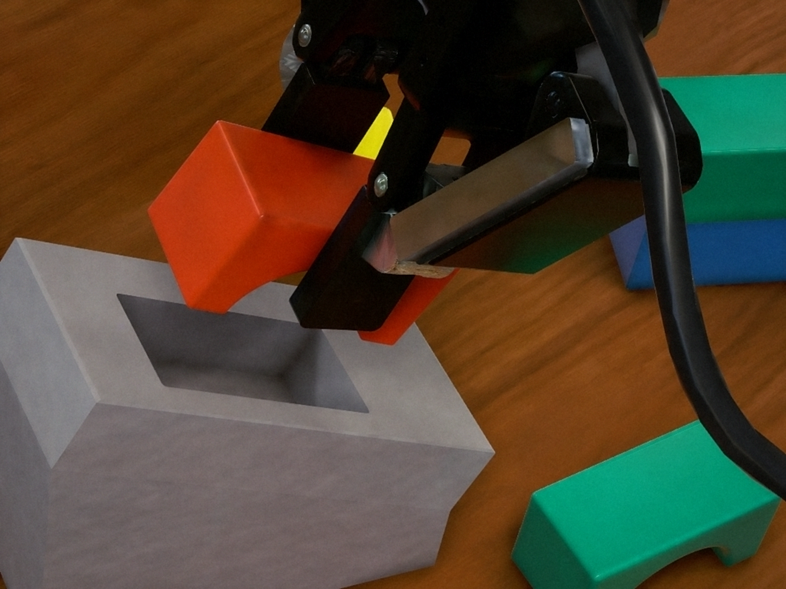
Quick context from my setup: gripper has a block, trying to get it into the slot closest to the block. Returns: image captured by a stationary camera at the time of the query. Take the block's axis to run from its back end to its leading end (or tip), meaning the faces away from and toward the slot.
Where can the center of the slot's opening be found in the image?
(245, 354)
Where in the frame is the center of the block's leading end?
(271, 280)
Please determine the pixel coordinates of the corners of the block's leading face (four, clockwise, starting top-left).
(144, 210), (348, 254), (393, 348), (185, 309)
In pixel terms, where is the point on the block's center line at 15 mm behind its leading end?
(309, 236)
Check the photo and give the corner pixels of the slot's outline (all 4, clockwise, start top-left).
(114, 292), (319, 326), (371, 414), (163, 386)
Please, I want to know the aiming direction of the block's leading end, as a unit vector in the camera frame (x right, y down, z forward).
[-0.58, 0.65, 0.49]
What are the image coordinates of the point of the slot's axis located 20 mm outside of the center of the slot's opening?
(289, 291)
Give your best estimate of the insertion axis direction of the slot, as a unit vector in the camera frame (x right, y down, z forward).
[-0.53, 0.72, 0.45]
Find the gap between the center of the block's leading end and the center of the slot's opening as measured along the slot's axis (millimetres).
22.6
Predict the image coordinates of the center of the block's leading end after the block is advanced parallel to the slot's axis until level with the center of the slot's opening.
(221, 352)
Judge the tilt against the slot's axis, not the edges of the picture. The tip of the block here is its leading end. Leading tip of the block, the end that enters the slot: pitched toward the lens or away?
Away
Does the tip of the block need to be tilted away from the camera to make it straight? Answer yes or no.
no
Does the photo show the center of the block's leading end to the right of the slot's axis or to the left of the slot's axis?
left
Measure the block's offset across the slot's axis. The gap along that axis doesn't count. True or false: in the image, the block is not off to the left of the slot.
False
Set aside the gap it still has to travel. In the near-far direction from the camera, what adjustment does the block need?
Move it farther from the camera.
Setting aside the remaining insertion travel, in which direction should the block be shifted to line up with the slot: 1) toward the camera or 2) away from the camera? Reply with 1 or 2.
2
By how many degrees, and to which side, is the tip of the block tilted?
5° to the left
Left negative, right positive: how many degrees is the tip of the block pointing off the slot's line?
-5°
